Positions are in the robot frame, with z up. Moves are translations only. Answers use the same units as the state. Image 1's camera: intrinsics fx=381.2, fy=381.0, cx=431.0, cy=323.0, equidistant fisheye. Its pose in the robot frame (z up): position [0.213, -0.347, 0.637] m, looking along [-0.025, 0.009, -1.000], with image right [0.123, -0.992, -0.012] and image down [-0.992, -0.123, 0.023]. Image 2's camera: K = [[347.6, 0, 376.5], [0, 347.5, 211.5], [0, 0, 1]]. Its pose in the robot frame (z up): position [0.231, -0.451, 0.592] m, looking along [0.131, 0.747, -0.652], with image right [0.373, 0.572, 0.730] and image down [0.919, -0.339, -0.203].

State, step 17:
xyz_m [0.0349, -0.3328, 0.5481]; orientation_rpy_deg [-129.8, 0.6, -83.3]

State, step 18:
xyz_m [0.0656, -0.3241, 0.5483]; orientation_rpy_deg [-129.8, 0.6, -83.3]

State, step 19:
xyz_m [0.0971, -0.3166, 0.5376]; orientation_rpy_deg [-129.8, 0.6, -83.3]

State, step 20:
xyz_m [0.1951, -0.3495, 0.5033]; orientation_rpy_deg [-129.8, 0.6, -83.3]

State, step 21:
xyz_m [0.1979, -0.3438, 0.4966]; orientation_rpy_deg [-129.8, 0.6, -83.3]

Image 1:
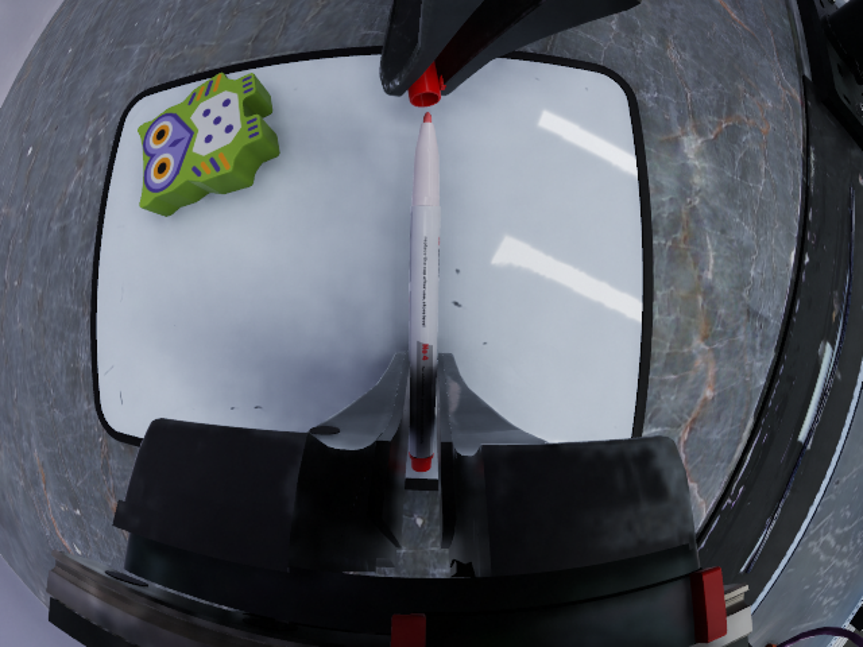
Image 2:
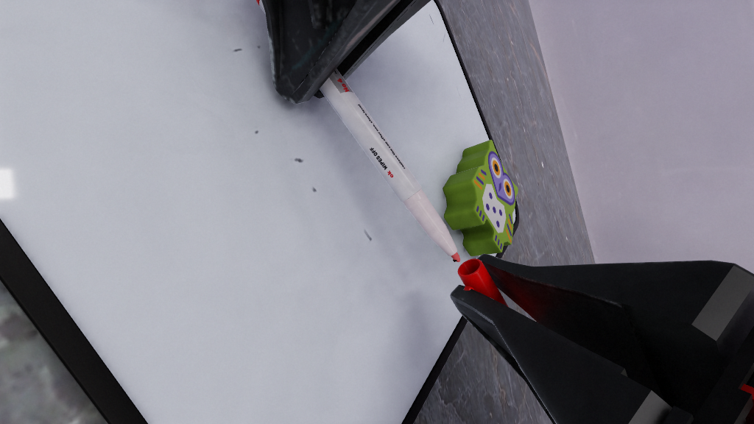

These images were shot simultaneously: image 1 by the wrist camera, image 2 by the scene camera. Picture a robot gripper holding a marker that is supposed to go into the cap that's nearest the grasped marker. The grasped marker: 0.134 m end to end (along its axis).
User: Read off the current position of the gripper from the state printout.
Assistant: [0.1979, -0.3438, 0.4966]

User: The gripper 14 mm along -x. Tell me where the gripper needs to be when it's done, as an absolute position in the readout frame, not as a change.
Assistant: [0.1839, -0.3438, 0.4966]

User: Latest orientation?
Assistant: [-129.8, 0.6, -83.3]

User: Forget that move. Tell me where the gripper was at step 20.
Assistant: [0.1951, -0.3495, 0.5033]
